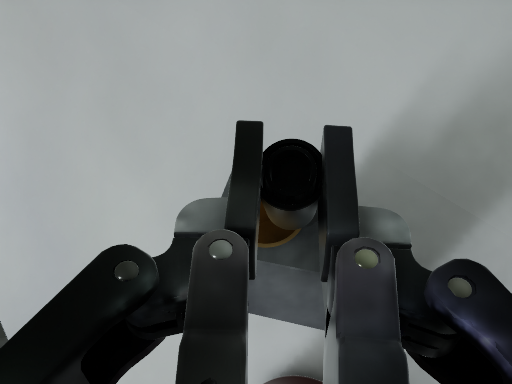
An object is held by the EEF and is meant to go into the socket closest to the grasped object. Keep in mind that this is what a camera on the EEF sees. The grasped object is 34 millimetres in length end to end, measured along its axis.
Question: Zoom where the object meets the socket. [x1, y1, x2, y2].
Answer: [200, 50, 390, 240]
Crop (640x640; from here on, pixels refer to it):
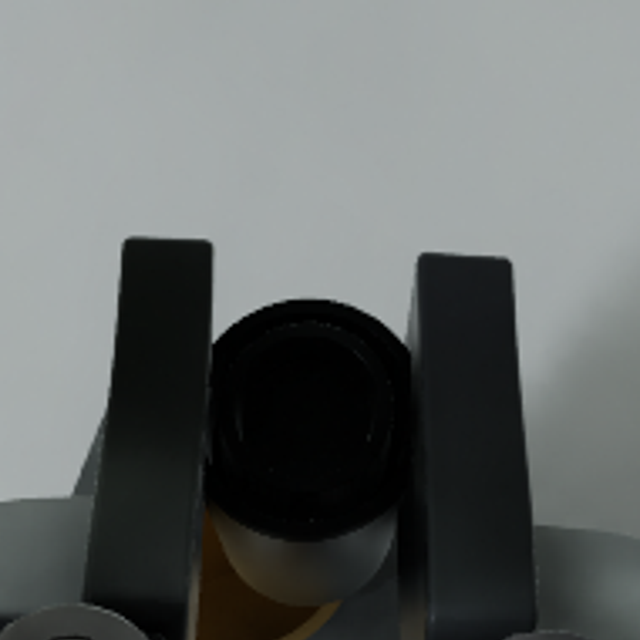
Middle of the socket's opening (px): [231, 551]
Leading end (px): [306, 520]
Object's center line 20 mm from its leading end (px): [307, 457]
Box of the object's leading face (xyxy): [219, 436, 393, 608]
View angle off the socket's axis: 34.7 degrees
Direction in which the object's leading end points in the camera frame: [0.06, 0.29, 0.96]
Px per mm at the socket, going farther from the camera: 8.6
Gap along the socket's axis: 3.5 mm
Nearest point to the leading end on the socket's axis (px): [226, 530]
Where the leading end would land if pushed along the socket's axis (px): [310, 541]
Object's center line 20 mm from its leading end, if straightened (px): [285, 387]
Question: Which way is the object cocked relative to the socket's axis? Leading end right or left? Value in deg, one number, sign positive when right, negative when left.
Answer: -1.9
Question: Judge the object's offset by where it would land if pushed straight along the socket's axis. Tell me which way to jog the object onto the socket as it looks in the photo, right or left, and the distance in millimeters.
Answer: Left, 7.5 millimeters
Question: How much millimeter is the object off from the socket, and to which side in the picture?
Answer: 7.5 mm to the right
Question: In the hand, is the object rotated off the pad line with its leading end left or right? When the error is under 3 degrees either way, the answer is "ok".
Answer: ok
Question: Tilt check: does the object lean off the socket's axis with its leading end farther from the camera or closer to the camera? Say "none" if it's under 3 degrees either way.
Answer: Farther
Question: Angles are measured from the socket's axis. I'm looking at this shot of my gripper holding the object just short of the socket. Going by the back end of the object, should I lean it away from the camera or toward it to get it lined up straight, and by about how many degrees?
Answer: Away from the camera, 20.2°
